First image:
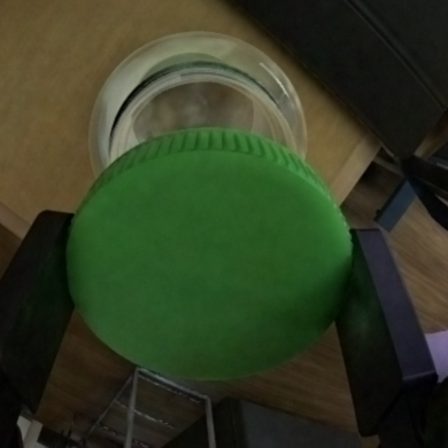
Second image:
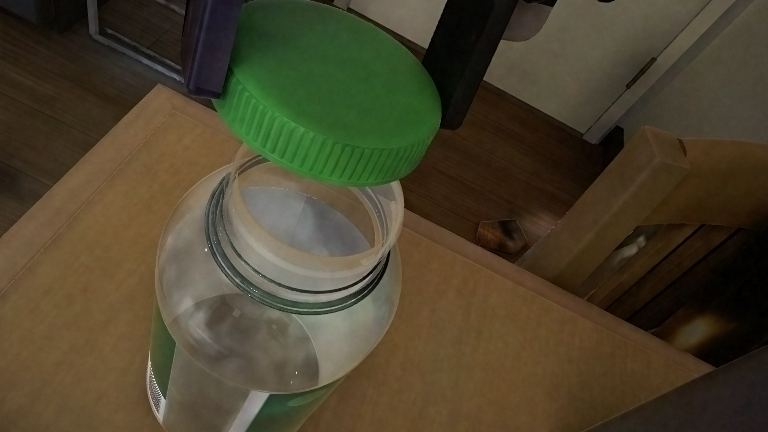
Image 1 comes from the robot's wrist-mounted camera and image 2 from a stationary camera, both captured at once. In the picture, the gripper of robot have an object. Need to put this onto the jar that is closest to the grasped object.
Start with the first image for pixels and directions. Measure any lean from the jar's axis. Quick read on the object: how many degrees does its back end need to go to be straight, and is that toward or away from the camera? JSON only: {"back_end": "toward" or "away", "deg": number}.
{"back_end": "toward", "deg": 5}

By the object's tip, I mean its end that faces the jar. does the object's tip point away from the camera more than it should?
no

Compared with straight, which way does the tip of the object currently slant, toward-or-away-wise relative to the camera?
Toward the camera

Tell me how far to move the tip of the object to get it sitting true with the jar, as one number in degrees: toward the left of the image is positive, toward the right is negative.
5°

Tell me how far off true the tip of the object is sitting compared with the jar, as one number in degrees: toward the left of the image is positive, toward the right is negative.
-5°

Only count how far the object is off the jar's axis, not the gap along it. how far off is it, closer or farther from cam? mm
farther, 15.8 mm
